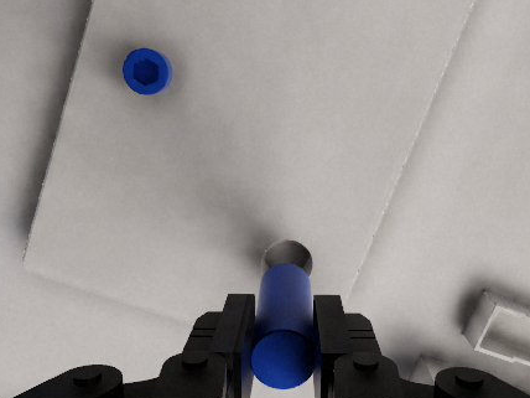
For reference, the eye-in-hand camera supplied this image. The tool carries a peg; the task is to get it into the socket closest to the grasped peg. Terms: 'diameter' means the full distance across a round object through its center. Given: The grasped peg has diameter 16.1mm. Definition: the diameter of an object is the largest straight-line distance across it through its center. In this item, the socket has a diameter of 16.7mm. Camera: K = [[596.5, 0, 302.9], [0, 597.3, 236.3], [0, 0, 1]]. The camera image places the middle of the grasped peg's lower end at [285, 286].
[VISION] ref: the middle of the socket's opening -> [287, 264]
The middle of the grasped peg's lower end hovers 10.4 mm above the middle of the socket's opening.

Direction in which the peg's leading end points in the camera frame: [-0.02, -0.28, 0.96]
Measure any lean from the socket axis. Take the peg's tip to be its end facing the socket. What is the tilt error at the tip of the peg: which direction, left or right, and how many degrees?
Right, 2°
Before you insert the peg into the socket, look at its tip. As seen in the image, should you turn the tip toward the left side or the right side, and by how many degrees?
The left side, 2 degrees
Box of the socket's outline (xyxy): [261, 240, 312, 287]
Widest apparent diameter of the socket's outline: 51 px
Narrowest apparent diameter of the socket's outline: 47 px
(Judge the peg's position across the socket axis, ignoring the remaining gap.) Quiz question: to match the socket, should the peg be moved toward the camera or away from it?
Toward it
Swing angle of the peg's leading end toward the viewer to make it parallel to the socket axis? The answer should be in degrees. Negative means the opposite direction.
0
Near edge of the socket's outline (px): [285, 239]
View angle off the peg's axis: 21°
